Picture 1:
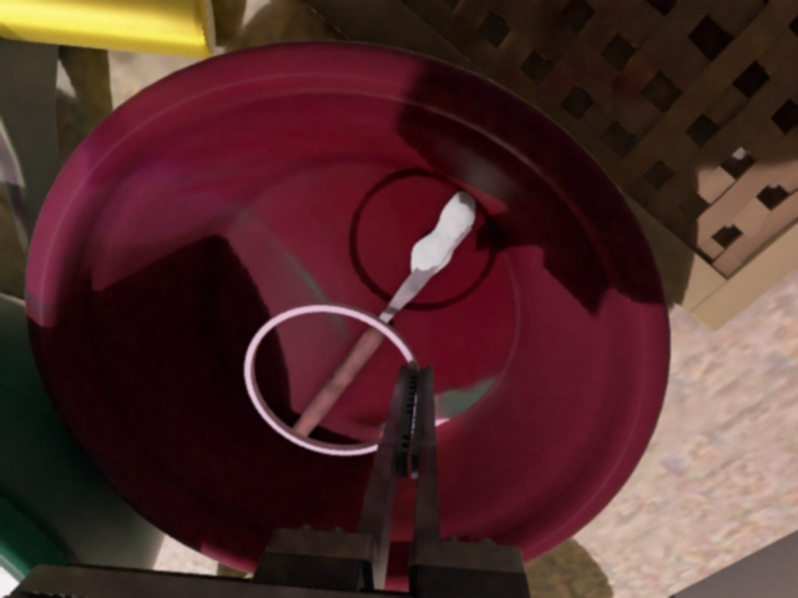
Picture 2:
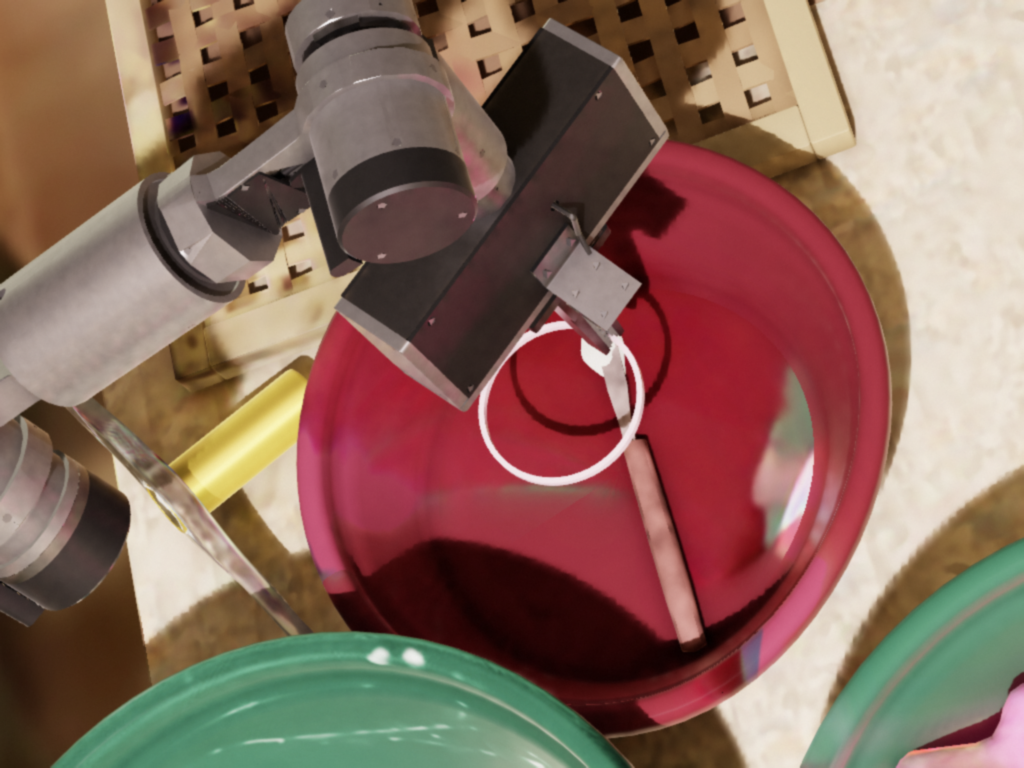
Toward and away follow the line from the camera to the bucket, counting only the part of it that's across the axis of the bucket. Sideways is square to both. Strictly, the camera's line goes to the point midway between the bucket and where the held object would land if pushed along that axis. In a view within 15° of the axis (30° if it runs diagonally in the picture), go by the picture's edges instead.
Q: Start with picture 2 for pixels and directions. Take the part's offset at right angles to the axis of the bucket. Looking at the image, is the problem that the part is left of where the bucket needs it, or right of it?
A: It's left of it.
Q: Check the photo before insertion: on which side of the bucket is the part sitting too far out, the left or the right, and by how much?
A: The left, 9 mm
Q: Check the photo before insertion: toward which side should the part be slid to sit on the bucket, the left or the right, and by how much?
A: The right, 9 mm
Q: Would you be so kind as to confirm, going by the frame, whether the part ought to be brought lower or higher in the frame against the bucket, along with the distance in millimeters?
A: Lower, 12 mm
